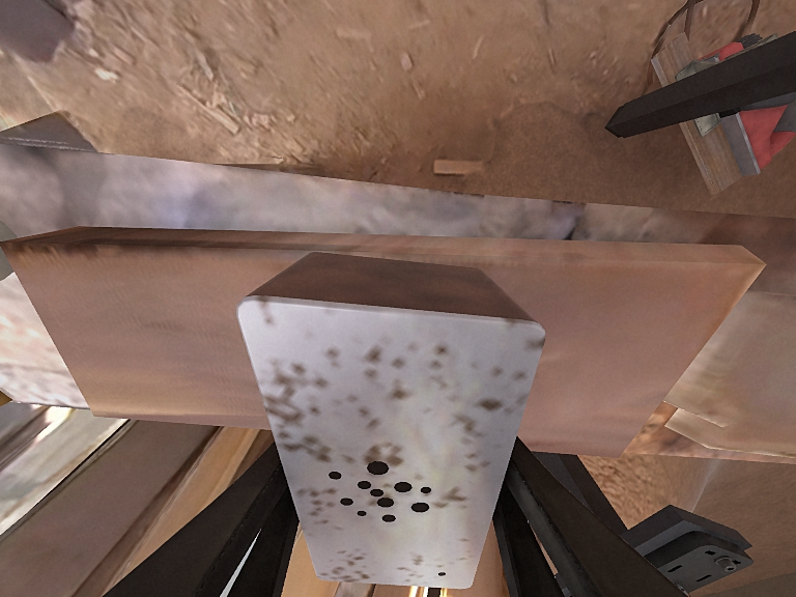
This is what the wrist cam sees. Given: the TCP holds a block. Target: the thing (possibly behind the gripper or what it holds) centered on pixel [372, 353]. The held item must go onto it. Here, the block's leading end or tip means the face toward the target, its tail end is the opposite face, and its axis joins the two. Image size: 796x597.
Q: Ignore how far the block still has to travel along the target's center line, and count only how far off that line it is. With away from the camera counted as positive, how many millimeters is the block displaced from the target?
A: -2.6 mm
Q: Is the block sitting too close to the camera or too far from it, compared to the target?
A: Too close
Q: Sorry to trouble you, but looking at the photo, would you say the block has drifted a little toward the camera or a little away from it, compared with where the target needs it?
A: toward
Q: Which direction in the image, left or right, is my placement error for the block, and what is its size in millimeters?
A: Right, 14.3 mm
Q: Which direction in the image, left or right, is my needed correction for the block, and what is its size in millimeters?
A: Left, 14.3 mm
